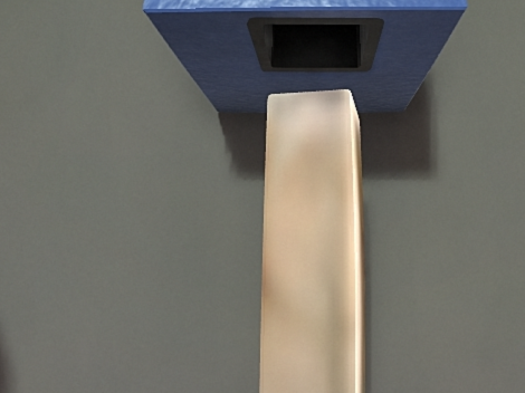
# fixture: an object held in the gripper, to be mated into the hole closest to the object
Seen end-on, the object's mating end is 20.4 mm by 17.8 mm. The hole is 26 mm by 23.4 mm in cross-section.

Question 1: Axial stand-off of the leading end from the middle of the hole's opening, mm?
14.3 mm

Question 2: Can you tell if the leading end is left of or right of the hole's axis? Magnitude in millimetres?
0.1 mm right

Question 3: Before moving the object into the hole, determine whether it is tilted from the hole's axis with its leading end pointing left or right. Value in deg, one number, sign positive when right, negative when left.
0

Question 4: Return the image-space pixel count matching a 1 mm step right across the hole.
4.2

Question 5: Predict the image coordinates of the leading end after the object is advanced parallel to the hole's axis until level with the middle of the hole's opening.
(316, 46)

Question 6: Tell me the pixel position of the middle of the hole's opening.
(315, 48)

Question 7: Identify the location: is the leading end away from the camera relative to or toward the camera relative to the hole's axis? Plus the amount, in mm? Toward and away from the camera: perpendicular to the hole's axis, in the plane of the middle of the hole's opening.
0.9 mm toward

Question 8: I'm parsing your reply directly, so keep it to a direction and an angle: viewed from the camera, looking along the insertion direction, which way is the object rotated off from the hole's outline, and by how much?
counterclockwise 10°

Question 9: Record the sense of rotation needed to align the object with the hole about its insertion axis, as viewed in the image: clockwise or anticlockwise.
clockwise

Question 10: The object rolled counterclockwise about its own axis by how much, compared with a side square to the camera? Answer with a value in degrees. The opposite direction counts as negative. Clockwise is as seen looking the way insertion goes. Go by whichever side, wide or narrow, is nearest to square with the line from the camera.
10

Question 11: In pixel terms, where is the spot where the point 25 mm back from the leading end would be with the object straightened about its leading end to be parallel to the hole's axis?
(315, 218)

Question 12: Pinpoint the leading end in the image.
(316, 105)

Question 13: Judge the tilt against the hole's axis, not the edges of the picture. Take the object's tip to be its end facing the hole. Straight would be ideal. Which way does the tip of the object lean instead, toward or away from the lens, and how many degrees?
Away from the lens, 4°

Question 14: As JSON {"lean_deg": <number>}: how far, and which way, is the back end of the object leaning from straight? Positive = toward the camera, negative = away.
{"lean_deg": 4}

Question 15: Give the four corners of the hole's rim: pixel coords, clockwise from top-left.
(260, 24), (370, 23), (360, 67), (271, 68)
